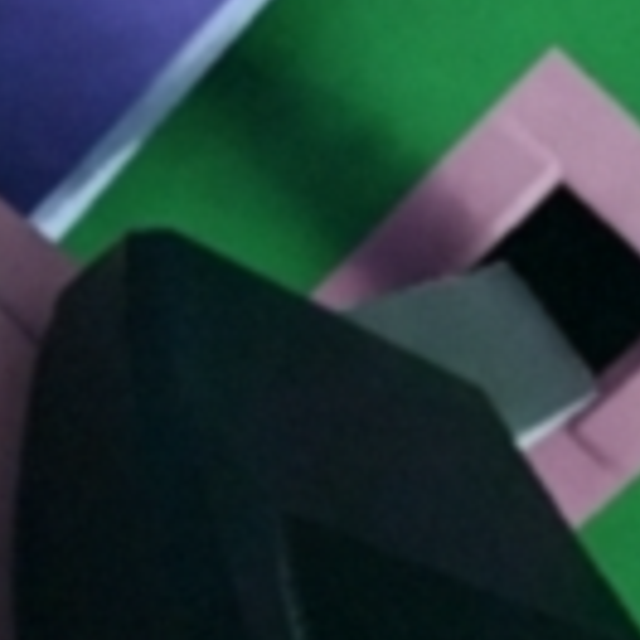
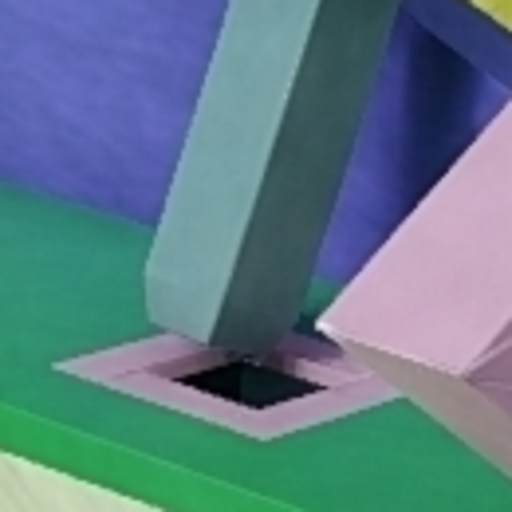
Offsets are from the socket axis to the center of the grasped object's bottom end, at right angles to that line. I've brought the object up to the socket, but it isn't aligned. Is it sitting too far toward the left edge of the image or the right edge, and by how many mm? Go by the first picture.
The left edge, 1.8 mm
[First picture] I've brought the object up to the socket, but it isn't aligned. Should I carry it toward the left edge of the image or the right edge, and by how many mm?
The right edge, 1.8 mm
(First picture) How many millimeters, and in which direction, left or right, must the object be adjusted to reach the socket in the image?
1.8 mm, right
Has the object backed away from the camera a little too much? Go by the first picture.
Yes
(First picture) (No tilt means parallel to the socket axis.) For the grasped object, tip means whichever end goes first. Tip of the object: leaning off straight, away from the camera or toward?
Away
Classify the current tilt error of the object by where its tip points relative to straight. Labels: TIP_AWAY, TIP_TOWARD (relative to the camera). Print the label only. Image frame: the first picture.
TIP_AWAY
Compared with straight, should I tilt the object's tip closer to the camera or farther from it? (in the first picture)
Closer to the camera.
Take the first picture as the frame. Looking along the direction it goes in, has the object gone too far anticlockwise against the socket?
No
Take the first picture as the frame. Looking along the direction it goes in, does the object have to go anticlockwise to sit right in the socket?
Yes
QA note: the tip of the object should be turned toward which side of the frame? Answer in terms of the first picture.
Left
